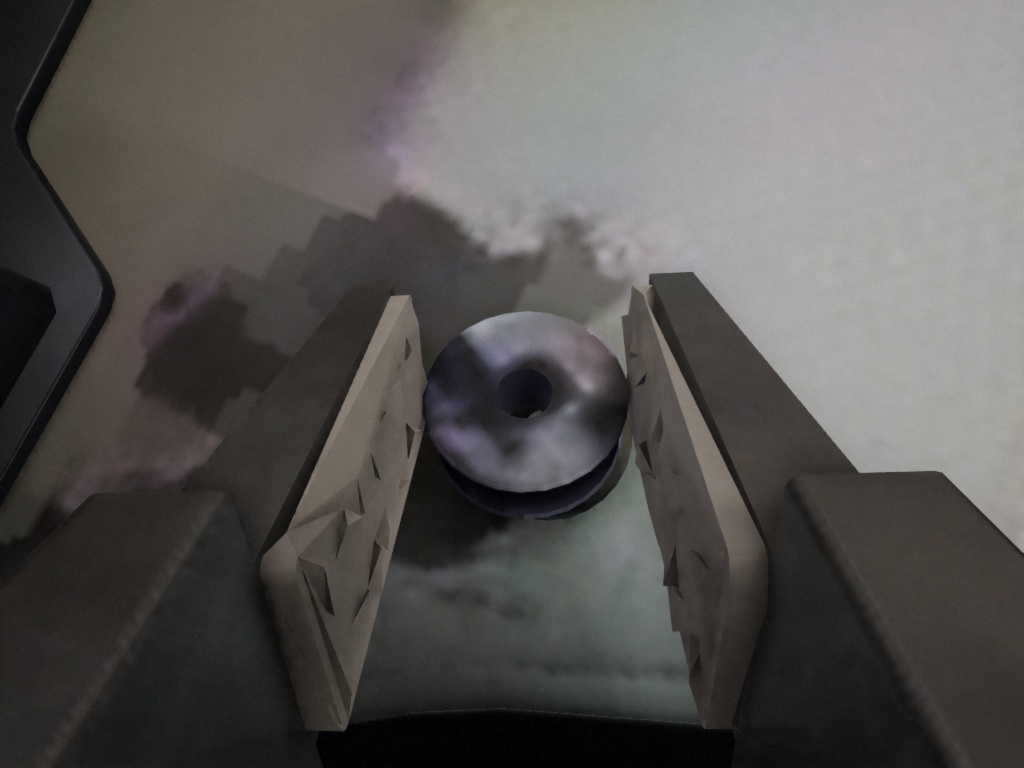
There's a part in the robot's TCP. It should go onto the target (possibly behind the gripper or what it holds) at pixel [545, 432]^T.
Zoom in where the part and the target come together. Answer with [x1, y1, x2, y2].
[340, 250, 730, 640]
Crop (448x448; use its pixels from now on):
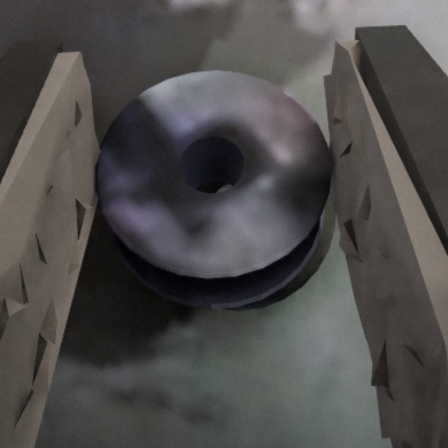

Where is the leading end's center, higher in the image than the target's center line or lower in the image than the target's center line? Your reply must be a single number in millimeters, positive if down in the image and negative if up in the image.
1

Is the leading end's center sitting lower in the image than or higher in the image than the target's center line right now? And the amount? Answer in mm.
lower, 1 mm

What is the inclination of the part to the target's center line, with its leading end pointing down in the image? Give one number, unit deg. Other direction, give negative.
18.3

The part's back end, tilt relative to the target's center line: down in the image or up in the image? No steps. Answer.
up

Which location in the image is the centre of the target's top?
(236, 209)

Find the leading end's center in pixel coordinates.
(215, 206)

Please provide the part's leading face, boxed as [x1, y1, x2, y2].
[110, 117, 322, 309]

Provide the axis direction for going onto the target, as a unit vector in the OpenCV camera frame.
[0.05, 0.20, 0.98]

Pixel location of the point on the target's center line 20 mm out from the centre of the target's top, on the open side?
(236, 178)

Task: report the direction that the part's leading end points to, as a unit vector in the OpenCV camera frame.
[0.06, 0.50, 0.86]

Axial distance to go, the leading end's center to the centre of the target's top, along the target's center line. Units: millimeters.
Unclear when looking along the axis: roughly 1 to 12 mm. A look from the side would help.

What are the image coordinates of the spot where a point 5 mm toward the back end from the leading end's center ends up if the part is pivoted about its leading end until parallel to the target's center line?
(214, 200)

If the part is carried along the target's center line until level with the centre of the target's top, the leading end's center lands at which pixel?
(217, 214)
